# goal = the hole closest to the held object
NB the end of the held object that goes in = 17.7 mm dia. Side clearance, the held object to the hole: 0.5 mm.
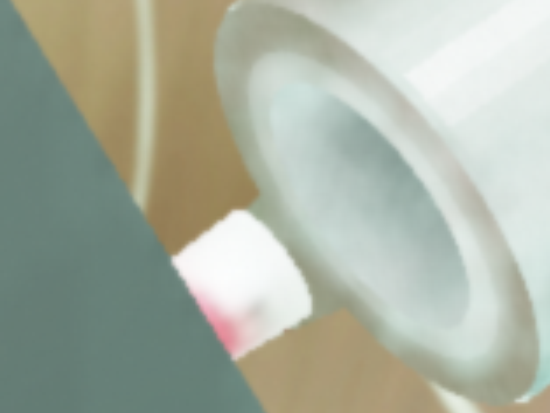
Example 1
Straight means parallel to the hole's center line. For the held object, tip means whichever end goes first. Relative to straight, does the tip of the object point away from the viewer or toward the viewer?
toward

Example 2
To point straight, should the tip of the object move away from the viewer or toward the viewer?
away

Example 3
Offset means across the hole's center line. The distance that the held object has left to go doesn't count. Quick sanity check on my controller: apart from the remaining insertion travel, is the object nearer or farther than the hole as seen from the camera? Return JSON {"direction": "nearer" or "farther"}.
{"direction": "farther"}

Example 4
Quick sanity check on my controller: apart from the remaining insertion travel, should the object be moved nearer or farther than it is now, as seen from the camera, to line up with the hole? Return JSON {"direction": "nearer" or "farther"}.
{"direction": "nearer"}
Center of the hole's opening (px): (366, 206)
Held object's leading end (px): (271, 263)
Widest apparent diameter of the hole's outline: 298 px
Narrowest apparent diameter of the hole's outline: 112 px
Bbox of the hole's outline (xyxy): [270, 82, 470, 329]
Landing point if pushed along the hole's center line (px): (341, 214)
